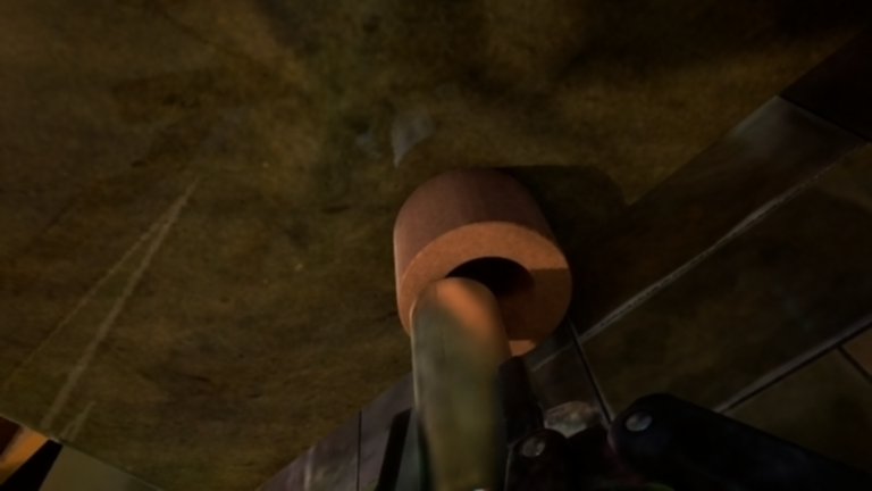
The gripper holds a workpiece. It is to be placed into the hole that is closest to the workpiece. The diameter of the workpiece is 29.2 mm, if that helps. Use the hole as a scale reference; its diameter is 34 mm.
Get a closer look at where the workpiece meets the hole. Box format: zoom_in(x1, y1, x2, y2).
zoom_in(290, 91, 690, 491)
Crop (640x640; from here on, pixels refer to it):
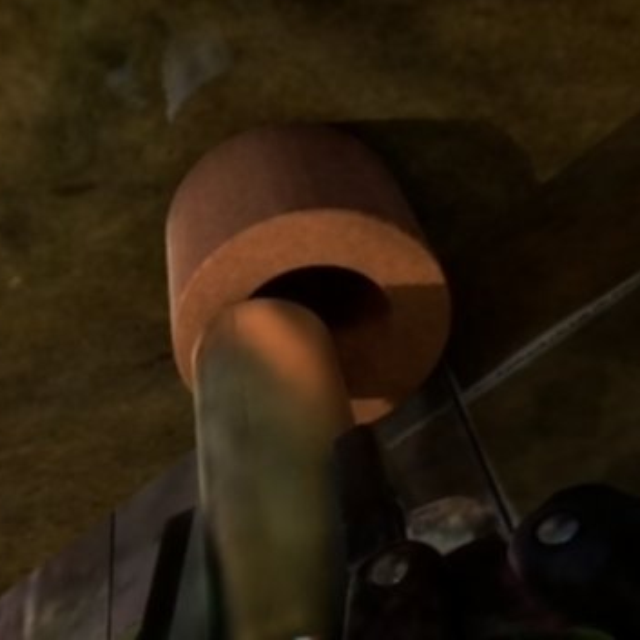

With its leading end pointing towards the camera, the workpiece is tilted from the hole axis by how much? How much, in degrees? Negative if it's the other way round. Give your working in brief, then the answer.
If it were straight, the workpiece would be seen about 39° from end-on
It's seen about 37° from end-on
Its tail end leans 39 - 37 = 2° closer to the camera, so its leading end points farther from the camera
Final answer: -2

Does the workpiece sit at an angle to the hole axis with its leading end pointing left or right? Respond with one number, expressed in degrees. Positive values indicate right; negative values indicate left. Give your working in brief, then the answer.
Leading end at (262, 355)
50 mm back along its center line: (294, 545)
If it were straight, that would be at (300, 550)
The difference has a component of 4.5 px left
At about 6.31 px/mm, that's 4.5 / 6.31 = 0.7 mm
Its tail end leans asin(0.7 / 50) = 1° that way, so its leading end points right
Final answer: 1

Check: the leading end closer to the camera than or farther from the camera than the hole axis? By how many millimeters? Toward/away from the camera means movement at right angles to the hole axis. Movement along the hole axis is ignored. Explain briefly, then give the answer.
Leading end at (262, 355), hole at (314, 334)
Gap along the axis ≈ 1.4 mm
Pushed straight in, it lands at (261, 350)
Its miss has a component of 4.2 px farther from the camera
Scale that way ≈ 3.86 px/mm
Offset = 4.2 / 3.86 = 1.1 mm
Final answer: 1.1 mm farther
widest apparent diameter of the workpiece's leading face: 142 px
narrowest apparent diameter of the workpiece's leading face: 113 px
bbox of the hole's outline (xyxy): [232, 264, 395, 397]
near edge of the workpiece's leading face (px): (247, 297)
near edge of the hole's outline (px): (299, 266)
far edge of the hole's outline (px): (327, 395)
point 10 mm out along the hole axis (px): (322, 364)
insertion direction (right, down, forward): [-0.09, -0.52, 0.85]
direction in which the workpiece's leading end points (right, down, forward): [-0.07, -0.50, 0.86]
